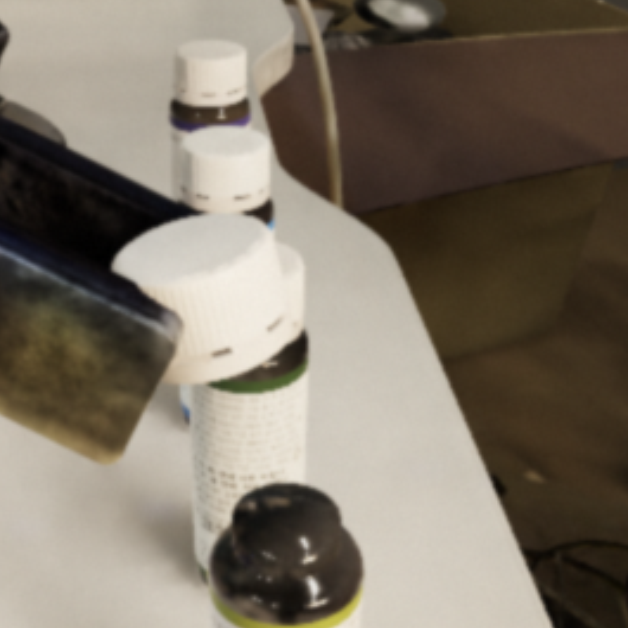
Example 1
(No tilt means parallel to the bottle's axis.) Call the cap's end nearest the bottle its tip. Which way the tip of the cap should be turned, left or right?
It should be turned to the left.
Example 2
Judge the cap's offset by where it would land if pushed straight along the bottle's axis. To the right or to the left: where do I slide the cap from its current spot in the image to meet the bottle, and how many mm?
To the right, 10.1 mm
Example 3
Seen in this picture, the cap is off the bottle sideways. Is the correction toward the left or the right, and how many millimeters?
Toward the right, 10.1 mm
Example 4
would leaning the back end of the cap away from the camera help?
no
